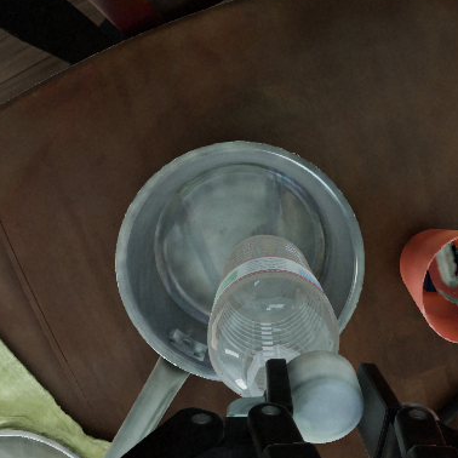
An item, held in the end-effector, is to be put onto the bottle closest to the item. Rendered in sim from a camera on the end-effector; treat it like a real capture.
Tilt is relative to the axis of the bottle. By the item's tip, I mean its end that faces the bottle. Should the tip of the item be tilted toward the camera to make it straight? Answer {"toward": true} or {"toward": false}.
{"toward": false}

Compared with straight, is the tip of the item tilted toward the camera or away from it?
The tip is tilted 6.7° toward the camera.

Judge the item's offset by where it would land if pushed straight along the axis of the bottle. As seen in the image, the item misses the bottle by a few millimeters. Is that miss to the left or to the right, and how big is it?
To the right, 14.2 mm

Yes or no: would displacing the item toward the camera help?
No
